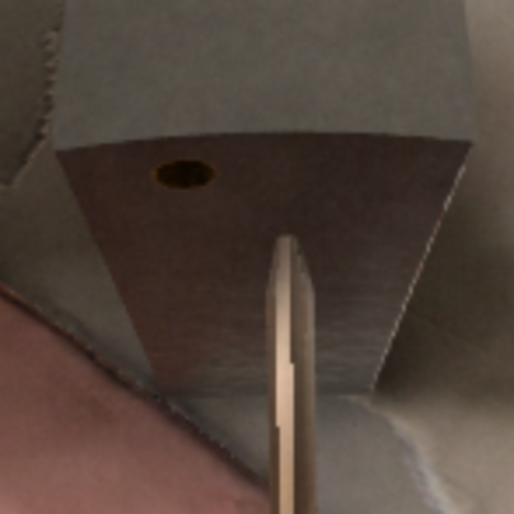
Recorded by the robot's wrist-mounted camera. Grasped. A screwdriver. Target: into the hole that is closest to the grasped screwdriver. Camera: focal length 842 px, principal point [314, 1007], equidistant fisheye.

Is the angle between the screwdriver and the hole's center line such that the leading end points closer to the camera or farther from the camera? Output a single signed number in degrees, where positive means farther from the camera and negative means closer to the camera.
-9
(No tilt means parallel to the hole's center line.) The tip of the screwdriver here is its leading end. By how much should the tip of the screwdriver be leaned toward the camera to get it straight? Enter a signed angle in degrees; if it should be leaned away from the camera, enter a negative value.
-9°
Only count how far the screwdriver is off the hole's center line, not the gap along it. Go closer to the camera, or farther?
Closer.
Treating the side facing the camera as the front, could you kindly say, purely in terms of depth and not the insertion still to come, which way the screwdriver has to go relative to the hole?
Toward the front
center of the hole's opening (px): [184, 174]
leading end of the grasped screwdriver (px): [288, 234]
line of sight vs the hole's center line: 57°
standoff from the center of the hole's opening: 2.2 mm
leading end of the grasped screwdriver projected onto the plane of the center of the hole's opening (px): [288, 214]
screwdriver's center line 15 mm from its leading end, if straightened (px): [290, 383]
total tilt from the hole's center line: 9°
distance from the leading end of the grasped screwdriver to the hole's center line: 11.2 mm
